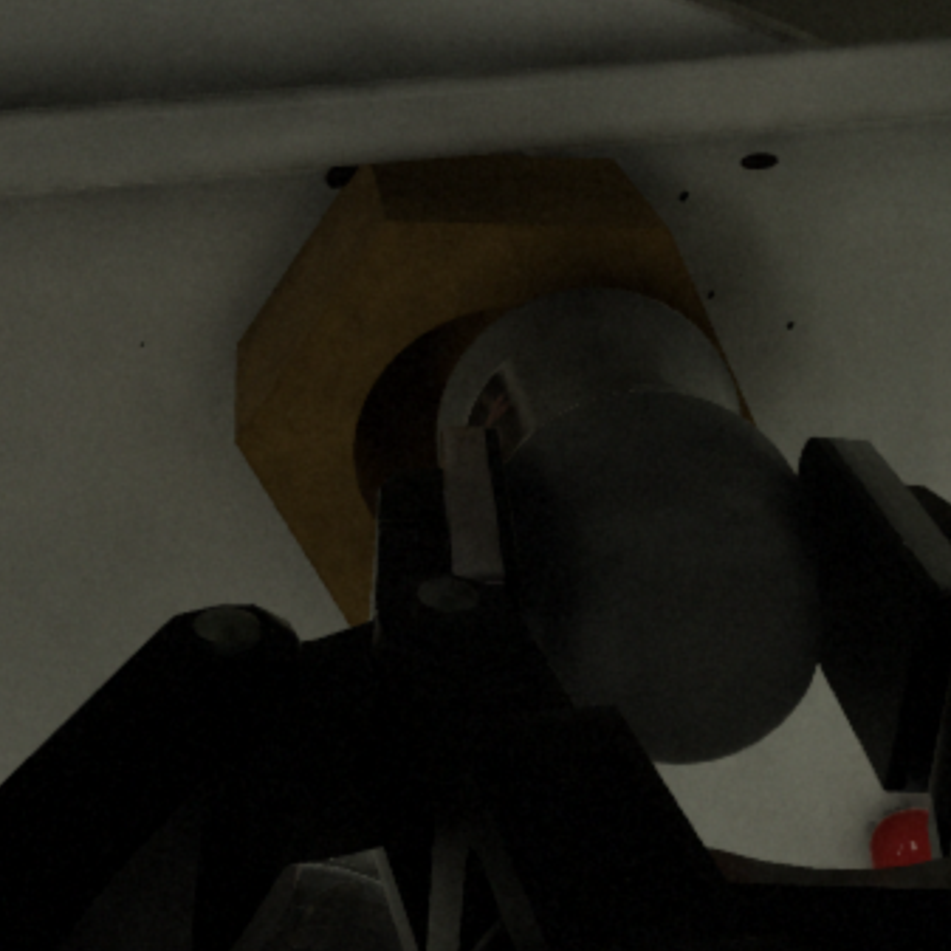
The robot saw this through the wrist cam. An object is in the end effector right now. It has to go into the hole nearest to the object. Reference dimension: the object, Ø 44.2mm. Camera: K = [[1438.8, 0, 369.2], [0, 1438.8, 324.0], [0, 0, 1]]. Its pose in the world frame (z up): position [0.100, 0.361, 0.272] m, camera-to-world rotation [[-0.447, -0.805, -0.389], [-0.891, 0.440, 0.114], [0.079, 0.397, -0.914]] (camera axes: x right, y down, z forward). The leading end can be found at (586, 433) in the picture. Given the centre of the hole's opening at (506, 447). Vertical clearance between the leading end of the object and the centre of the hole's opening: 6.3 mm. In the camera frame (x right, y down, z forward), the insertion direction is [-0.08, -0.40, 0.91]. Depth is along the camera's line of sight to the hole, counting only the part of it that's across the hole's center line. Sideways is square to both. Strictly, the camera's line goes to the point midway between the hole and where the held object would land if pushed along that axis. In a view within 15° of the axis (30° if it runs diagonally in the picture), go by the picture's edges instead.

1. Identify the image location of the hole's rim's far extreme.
(555, 565)
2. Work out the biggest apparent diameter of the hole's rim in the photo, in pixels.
307 px
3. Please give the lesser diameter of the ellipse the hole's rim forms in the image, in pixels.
266 px
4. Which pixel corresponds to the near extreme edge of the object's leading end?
(532, 296)
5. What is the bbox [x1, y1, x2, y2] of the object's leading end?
[436, 286, 736, 573]
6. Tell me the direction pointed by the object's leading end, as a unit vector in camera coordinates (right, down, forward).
[0.00, -0.23, 0.97]
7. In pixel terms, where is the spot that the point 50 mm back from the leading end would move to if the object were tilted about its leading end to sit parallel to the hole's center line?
(681, 635)
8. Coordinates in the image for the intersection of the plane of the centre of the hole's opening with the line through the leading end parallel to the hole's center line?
(577, 413)
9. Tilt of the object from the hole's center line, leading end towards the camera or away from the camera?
away
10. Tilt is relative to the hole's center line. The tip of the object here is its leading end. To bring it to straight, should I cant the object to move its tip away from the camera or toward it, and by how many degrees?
Tip toward the camera, 11°
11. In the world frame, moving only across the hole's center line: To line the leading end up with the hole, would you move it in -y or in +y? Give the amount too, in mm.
+y, 12 mm
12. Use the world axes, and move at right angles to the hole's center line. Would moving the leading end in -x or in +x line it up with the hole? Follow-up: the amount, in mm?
0 mm
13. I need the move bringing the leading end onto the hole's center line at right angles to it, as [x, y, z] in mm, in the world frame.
[0.0, 11.9, 0.0]
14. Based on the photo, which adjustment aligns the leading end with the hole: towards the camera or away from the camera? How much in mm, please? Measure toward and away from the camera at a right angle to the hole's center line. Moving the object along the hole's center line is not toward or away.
away, 1 mm
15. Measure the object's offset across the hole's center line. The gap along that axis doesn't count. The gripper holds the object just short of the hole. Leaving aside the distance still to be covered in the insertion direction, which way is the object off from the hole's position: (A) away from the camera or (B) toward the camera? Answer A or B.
B
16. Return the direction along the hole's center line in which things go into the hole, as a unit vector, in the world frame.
[0.00, 0.00, -1.00]
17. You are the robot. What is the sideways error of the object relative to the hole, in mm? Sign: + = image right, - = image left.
+12 mm
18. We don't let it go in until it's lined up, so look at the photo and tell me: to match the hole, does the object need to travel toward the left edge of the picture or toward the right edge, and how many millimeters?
Toward the left edge, 12 mm
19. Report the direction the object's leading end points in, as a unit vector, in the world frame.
[-0.19, 0.01, -0.98]
